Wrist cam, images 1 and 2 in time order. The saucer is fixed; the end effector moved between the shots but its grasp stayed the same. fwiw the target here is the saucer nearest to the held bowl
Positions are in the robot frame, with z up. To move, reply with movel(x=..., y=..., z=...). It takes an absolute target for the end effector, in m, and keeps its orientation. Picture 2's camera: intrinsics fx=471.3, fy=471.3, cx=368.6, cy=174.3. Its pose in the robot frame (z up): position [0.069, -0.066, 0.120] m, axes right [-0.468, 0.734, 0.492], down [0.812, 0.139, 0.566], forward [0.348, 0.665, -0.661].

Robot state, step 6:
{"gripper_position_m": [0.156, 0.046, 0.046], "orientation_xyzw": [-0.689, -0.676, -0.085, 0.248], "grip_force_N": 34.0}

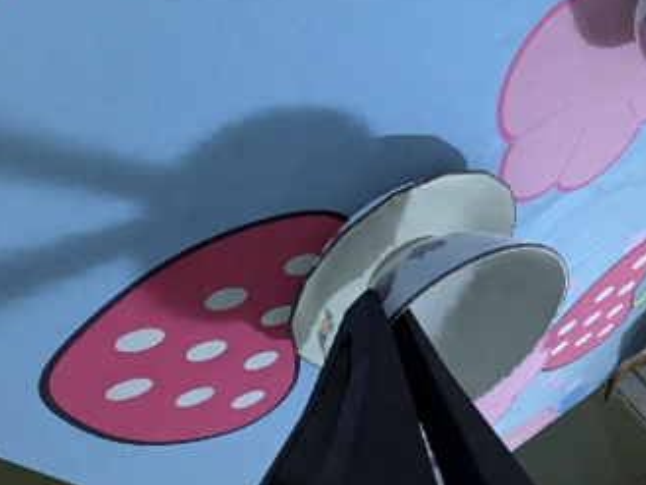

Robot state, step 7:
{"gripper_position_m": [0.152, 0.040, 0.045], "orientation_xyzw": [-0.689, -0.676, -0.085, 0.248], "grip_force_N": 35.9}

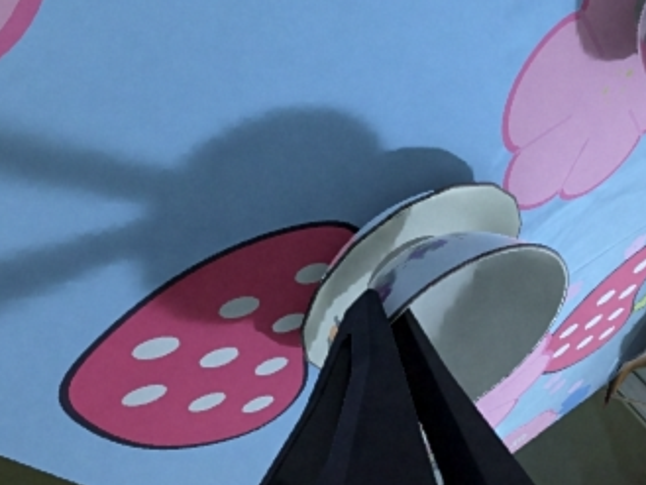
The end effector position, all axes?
[0.152, 0.040, 0.045]
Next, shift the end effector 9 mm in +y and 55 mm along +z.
movel(x=0.152, y=0.049, z=0.100)
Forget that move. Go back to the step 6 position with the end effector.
movel(x=0.156, y=0.046, z=0.046)
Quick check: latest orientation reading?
[-0.689, -0.676, -0.085, 0.248]
